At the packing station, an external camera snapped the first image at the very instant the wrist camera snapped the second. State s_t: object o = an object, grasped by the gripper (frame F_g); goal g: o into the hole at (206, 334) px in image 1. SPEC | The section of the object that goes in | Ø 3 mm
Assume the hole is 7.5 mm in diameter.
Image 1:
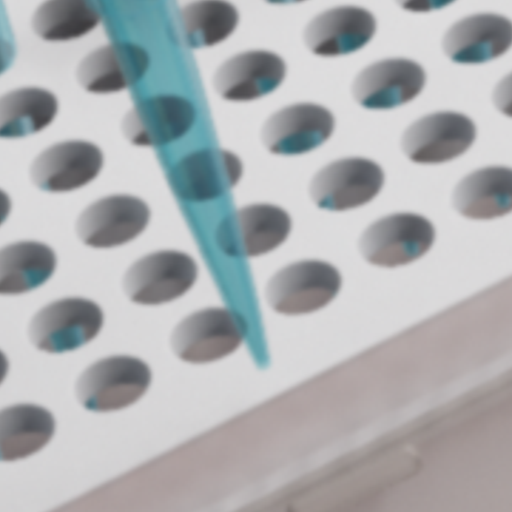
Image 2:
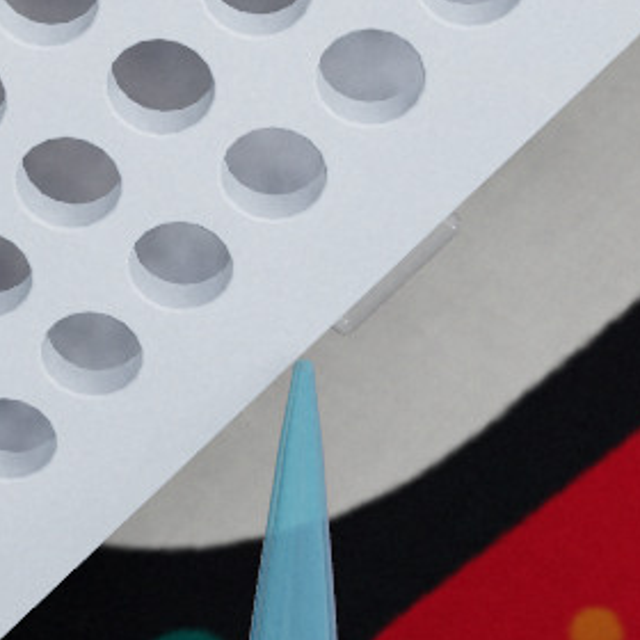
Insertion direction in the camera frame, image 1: [0.19, 0.77, 0.61]
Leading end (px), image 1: (263, 364)
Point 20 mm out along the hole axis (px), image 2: (159, 426)
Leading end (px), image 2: (303, 367)
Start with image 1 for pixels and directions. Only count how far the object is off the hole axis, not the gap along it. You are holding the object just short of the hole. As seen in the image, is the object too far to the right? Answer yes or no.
Yes
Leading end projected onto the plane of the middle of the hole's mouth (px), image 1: (270, 390)
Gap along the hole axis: 3.5 mm
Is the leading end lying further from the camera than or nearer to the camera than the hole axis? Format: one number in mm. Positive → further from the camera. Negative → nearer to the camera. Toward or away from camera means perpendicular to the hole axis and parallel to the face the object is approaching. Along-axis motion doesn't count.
-10.3
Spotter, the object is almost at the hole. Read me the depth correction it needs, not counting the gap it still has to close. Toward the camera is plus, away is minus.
-10.3 mm
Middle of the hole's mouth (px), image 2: (179, 267)
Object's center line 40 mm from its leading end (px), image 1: (162, 77)
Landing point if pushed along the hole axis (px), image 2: (304, 341)
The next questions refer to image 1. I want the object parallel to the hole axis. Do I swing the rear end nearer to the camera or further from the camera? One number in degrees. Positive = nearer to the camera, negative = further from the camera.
-5
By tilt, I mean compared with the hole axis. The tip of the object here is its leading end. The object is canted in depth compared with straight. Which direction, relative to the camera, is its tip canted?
Away from the camera
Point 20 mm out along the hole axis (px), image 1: (164, 181)
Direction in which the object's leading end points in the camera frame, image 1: [0.23, 0.70, 0.68]
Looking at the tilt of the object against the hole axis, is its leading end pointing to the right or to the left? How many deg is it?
Right, 3 degrees
